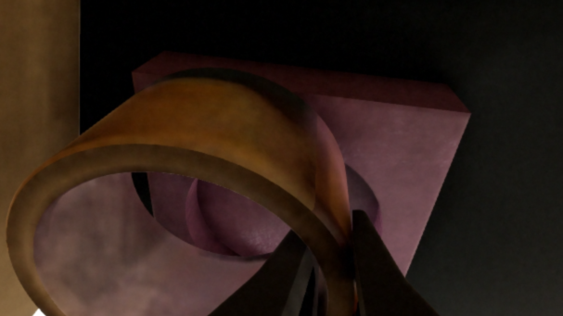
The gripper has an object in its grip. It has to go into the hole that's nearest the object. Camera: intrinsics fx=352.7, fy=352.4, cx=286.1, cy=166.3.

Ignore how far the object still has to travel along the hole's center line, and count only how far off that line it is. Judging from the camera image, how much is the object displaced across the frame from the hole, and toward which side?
25.0 mm toward the left
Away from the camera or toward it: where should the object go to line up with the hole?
Away from it
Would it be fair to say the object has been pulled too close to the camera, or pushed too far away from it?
pulled
